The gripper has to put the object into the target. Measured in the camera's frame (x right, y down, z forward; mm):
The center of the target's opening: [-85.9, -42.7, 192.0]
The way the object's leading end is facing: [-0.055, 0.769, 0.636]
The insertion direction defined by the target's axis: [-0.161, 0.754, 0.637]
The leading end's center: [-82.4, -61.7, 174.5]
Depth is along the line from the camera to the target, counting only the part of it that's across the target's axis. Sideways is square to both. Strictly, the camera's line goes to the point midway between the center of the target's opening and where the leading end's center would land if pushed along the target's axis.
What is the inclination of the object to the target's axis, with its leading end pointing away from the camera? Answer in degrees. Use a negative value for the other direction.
-3
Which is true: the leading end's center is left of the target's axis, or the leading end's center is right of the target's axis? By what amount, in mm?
left, 1 mm
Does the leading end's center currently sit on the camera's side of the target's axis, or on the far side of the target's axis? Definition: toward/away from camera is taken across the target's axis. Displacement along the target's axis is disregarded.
camera's side
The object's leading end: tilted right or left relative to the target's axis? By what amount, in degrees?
right, 5 degrees
